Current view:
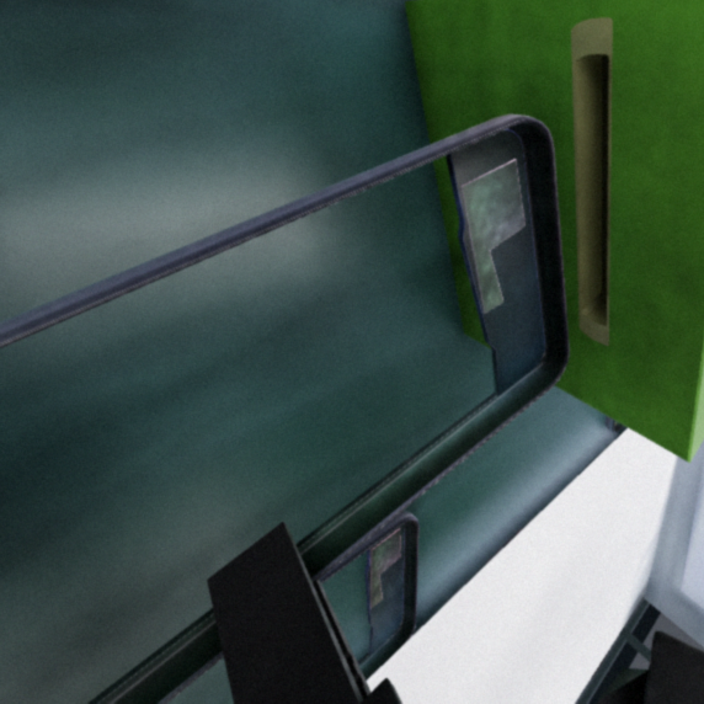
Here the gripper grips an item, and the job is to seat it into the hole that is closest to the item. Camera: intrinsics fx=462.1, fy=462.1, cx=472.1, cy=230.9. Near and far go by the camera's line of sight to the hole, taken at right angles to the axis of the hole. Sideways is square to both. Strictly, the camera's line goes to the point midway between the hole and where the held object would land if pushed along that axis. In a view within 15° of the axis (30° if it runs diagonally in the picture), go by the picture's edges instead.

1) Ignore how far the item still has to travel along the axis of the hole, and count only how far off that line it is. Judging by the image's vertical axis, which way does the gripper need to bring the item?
Up
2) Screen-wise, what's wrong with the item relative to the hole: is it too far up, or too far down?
It's too far down on the screen.
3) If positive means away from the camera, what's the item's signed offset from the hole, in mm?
+2 mm
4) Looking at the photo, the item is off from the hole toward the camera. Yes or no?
No
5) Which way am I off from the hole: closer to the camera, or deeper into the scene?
Deeper into the scene.
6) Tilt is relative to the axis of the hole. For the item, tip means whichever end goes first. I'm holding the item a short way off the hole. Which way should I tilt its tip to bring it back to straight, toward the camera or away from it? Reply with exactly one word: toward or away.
away
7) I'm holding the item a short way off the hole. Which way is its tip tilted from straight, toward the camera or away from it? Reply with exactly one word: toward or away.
toward
